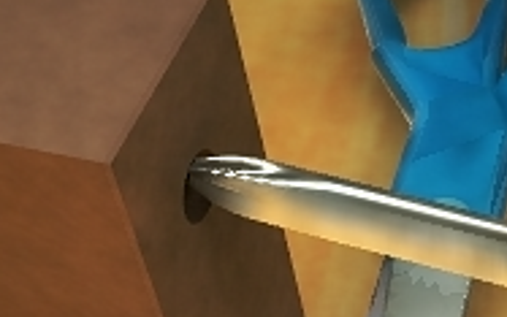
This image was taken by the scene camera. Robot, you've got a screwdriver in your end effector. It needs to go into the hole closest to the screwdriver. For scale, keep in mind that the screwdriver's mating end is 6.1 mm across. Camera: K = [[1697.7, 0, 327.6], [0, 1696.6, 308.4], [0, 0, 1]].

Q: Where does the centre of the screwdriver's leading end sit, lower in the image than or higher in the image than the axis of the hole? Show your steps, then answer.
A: Leading end at (193, 171), hole at (200, 186)
Gap along the axis ≈ 0.9 mm
Pushed straight in, it lands at (184, 170)
Its miss has a component of 13.5 px up in the image
Scale that way ≈ 9.87 px/mm
Offset = 13.5 / 9.87 = 1.4 mm
Final answer: Higher
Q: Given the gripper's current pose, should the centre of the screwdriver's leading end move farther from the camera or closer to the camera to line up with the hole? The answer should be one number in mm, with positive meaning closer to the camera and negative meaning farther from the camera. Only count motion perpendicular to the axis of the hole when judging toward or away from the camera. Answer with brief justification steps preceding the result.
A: Leading end at (193, 171), hole at (200, 186)
Gap along the axis ≈ 0.9 mm
Pushed straight in, it lands at (184, 170)
Its miss has a component of 18.7 px closer to the camera
Scale that way ≈ 4.05 px/mm
Offset = 18.7 / 4.05 = 4.6 mm
Final answer: -4.6
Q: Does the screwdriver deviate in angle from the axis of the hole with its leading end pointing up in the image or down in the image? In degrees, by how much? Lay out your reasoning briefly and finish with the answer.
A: Leading end at (193, 171)
30 mm back along its center line: (476, 247)
If it were straight, that would be at (479, 227)
The difference has a component of 19.7 px down in the image
At about 10.6 px/mm, that's 19.7 / 10.6 = 1.9 mm
Its rear end leans asin(1.9 / 30) = 4° that way, so its leading end points up in the image
Final answer: Up, 4 degrees
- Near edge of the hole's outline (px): (184, 183)
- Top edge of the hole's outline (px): (207, 148)
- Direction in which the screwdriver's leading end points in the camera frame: [-0.92, -0.26, 0.30]
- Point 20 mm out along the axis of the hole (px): (382, 223)
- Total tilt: 4 degrees
